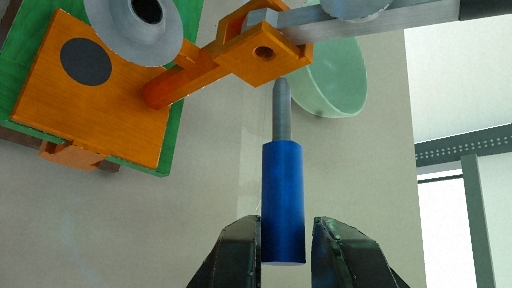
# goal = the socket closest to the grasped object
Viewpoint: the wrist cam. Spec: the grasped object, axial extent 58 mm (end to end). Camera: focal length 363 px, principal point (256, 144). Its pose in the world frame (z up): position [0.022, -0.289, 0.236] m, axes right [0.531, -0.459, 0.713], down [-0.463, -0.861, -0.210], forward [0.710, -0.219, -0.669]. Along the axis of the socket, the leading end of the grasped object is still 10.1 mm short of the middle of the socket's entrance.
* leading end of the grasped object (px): (281, 79)
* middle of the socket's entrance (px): (264, 53)
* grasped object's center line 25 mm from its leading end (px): (281, 149)
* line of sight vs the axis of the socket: 53.7°
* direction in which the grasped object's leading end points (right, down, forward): [0.02, -0.92, 0.39]
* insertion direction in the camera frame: [0.11, -0.92, 0.38]

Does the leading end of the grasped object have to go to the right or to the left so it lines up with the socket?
left

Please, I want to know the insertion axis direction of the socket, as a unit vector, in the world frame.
[0.75, 0.66, 0.02]

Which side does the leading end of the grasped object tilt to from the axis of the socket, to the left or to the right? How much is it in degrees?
left, 4.9°

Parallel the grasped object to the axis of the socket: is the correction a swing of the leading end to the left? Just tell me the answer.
no

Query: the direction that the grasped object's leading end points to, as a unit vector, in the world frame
[0.71, 0.70, -0.05]
